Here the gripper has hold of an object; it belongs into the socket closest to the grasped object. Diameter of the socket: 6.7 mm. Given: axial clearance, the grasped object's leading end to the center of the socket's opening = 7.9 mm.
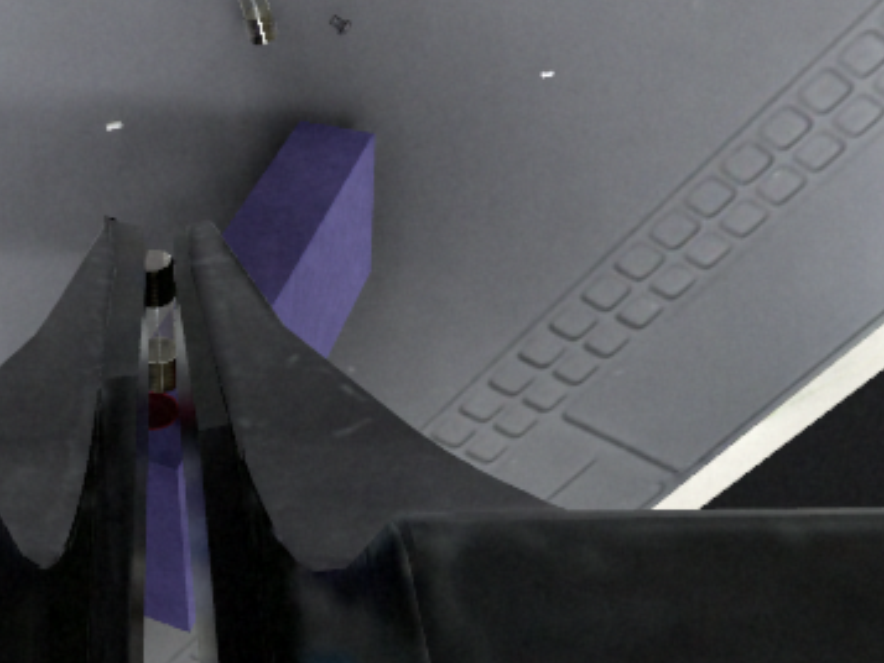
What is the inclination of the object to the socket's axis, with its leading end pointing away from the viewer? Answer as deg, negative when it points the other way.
0

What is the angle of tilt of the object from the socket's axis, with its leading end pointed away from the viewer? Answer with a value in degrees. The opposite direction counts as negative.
0

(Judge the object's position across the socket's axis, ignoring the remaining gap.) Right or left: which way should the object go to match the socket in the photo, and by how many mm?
Left, 2 mm

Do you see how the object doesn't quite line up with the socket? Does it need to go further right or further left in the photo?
It needs to go further left.

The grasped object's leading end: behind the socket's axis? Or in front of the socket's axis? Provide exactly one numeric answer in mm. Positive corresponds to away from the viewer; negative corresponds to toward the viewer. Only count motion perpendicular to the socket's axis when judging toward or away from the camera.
-3

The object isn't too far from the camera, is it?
No, it isn't.

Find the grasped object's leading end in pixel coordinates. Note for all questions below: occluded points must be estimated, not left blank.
[161, 381]

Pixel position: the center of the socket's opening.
[152, 410]

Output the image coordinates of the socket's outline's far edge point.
[151, 393]

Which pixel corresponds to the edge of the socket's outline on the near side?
[153, 428]

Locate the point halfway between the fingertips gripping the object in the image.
[153, 215]

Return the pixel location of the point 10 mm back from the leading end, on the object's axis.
[156, 321]

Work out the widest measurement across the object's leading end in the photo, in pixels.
40 px

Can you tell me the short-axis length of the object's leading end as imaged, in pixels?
27 px

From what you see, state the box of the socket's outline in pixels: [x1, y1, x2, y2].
[127, 393, 177, 428]

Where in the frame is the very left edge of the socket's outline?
[127, 412]

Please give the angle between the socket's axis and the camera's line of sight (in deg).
46°

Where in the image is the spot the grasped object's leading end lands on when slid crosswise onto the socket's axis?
[148, 366]

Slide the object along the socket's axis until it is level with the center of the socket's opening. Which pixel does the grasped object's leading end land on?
[165, 426]
